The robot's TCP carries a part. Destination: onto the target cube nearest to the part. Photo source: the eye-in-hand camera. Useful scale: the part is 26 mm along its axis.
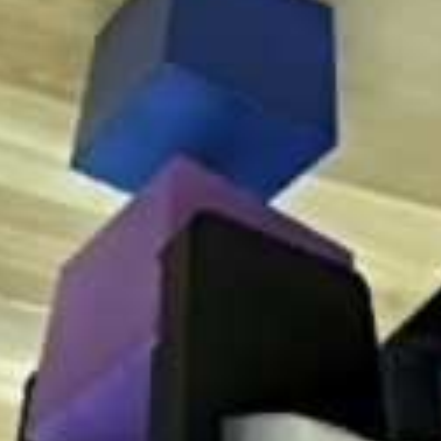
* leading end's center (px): (204, 260)
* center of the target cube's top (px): (199, 159)
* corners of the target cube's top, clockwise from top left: (164, 61), (342, 145), (228, 239), (65, 170)
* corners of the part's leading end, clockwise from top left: (58, 266), (178, 150), (356, 250), (225, 350)
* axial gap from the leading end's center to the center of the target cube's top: 15.0 mm
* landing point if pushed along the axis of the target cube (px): (212, 163)
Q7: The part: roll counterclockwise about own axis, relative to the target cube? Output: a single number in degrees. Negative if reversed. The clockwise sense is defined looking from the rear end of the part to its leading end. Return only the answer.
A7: -3
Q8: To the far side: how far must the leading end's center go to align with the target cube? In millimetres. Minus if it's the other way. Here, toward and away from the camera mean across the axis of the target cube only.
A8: -0.7
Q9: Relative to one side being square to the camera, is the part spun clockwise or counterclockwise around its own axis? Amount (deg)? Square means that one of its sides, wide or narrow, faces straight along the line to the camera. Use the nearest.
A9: 33 degrees clockwise
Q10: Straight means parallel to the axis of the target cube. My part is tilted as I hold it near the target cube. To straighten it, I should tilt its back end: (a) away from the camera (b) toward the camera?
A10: a
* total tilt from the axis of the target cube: 8 degrees
